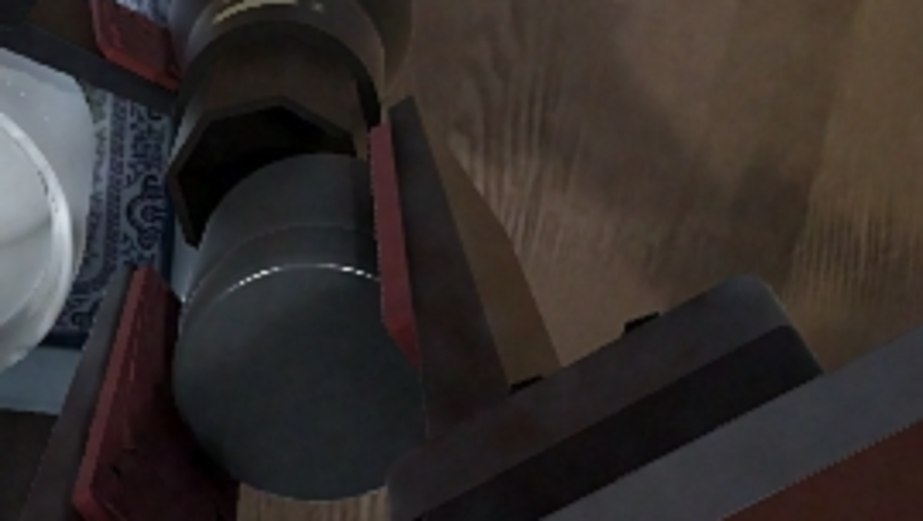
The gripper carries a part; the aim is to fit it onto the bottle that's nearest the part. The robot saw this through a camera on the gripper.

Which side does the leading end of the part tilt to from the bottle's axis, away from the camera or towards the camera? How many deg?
Away, 2°
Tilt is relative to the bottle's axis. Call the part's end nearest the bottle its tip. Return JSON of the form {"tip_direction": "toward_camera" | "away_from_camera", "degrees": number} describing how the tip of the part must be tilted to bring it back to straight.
{"tip_direction": "toward_camera", "degrees": 2}
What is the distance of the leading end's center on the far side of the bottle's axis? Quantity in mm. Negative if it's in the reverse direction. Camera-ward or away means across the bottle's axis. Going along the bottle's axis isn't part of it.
7.5
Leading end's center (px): [324, 271]
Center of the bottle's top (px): [267, 190]
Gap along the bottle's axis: 5.8 mm
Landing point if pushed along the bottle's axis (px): [325, 249]
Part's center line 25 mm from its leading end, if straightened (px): [320, 386]
